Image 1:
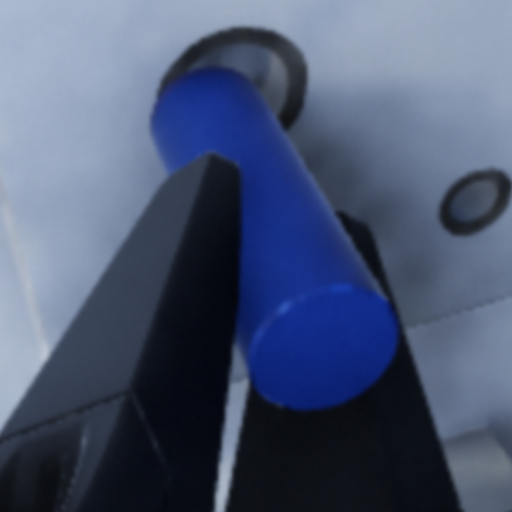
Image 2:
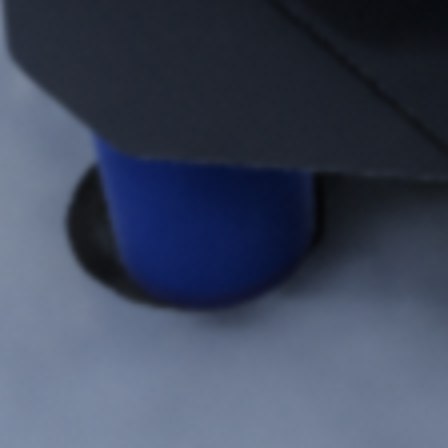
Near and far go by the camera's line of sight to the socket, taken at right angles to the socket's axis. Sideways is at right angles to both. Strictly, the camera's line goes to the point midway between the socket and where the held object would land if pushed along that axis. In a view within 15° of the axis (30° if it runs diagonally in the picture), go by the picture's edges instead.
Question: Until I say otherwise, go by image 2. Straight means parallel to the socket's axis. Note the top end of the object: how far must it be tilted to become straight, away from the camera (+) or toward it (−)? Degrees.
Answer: 4°

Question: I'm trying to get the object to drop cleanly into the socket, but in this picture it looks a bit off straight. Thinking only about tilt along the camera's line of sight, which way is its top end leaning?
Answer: Toward the camera

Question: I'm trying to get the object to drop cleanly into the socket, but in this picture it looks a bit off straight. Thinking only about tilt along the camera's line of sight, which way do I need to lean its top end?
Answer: Away from the camera

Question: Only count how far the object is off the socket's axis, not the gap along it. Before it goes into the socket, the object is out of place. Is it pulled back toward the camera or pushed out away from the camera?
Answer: Pulled back

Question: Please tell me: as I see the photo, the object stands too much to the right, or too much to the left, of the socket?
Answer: Too much to the right

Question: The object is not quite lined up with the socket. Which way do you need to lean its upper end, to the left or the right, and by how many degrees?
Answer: To the right, 4°
